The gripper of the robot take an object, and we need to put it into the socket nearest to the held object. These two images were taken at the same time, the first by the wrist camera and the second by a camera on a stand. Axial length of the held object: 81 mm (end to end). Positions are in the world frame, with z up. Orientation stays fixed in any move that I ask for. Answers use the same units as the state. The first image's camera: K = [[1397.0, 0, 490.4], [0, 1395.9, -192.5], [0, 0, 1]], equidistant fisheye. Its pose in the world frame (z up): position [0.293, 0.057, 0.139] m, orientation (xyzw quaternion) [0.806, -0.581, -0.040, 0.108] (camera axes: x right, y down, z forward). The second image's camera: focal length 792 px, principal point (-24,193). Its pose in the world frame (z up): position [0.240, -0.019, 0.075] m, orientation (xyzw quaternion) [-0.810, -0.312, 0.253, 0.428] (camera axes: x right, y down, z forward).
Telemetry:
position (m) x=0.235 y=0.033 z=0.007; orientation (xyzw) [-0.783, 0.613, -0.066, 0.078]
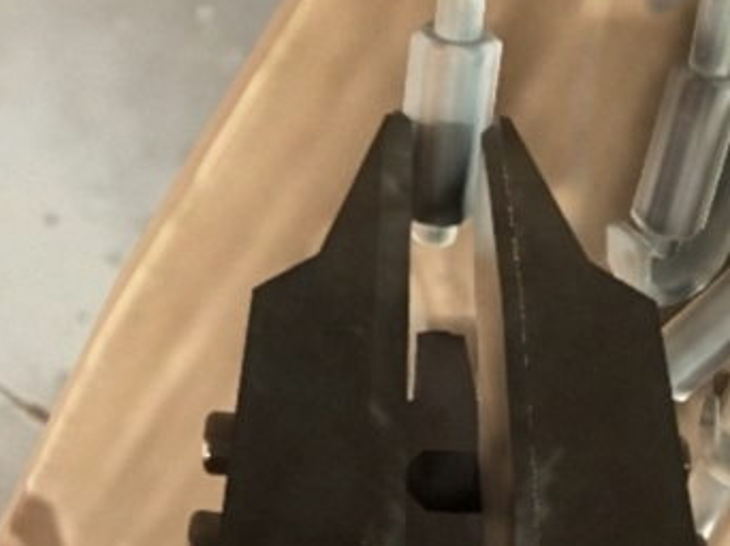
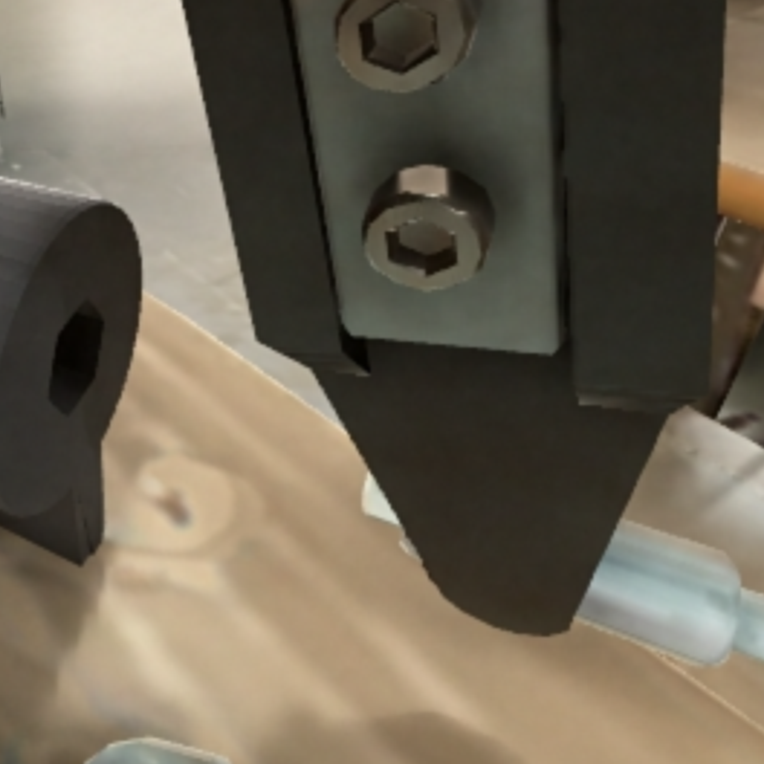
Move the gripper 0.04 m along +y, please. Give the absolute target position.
x=0.235 y=0.073 z=0.007

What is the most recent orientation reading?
[-0.783, 0.613, -0.066, 0.078]
